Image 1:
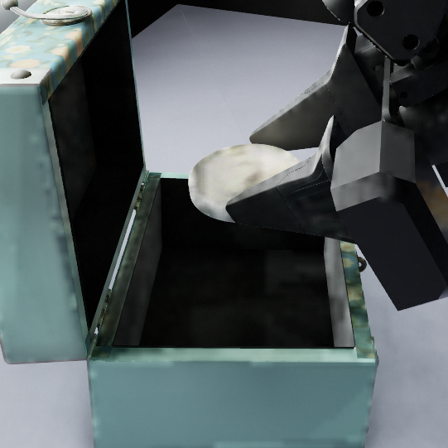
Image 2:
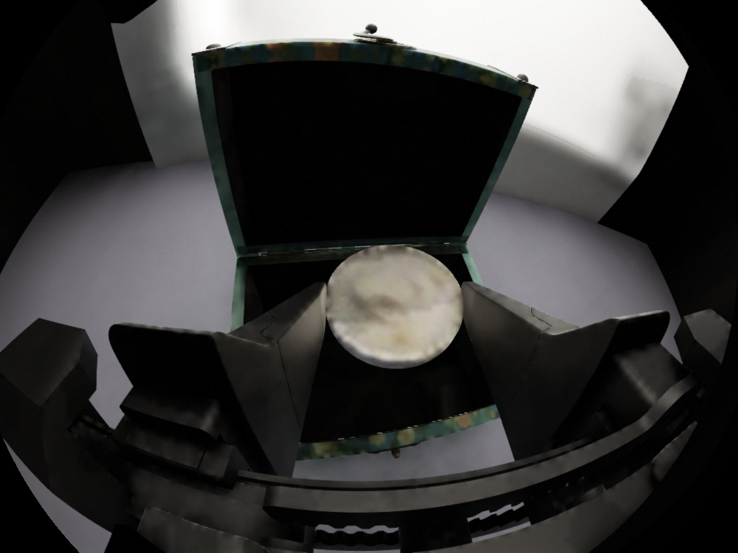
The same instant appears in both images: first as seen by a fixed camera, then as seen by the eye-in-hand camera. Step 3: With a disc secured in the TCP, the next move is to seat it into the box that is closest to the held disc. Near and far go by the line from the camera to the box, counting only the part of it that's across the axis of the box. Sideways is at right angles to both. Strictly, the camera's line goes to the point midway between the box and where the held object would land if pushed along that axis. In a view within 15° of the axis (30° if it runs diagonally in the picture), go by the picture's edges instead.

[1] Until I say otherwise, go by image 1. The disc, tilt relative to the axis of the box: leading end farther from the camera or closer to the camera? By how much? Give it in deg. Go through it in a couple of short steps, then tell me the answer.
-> If it were straight, the disc would be seen about 60° from end-on
It's seen about 54° from end-on
Its tail end leans 60 - 54 = 6° closer to the camera, so its leading end points farther from the camera
Answer: farther, 6°
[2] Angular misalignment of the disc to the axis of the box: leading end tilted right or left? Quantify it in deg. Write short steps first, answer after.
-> Leading end at [247, 188]
10 mm back along its center line: [246, 171]
If it were straight, that would be at [248, 170]
The difference has a component of 2.2 px left
At about 2.04 px/mm, that's 2.2 / 2.04 = 1.1 mm
Its tail end leans asin(1.1 / 10) = 6° that way, so its leading end points right
Answer: right, 6°
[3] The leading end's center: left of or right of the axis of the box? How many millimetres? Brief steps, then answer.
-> Leading end at [247, 188], box at [242, 249]
Gap along the axis ≈ 36.1 mm
Pushed straight in, it lands at [245, 247]
Its miss has a component of 2.4 px right
Scale that way ≈ 1.93 px/mm
Offset = 2.4 / 1.93 = 1.2 mm
Answer: right, 1.2 mm
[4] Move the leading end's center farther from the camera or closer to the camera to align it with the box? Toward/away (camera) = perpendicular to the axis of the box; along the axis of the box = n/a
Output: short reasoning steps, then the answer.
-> Image 1: leading end at [247, 188], box at [242, 249]
Image 2: leading end at [393, 306], box at [376, 335]
Let g be the gap along the axis, d the offset away from image 1's camera, and s the offset to the right in image 1
s ≈ 1.2 mm
In image 1 it looks 30.3 mm out along the axis: 0.82 g + 0.58 d = 30.3
In image 2 it looks 1.9 mm across the axis (right is positive): 0.84 d + 0.54 s = 1.9
Solving: g = 35.9 mm, d = 1.5 mm
Answer: closer
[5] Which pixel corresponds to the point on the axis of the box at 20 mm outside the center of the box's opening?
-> [244, 217]
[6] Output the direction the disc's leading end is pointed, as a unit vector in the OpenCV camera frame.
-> [0.00, 0.85, 0.53]
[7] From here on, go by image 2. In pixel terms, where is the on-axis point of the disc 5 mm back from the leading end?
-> [395, 299]
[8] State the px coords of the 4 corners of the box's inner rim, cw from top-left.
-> [247, 265], [461, 253], [513, 398], [247, 445]
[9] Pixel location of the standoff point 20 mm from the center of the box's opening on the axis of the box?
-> [383, 320]
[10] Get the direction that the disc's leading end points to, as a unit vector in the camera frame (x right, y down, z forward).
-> [-0.02, 0.63, 0.78]
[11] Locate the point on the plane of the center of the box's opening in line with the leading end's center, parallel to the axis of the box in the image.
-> [379, 337]
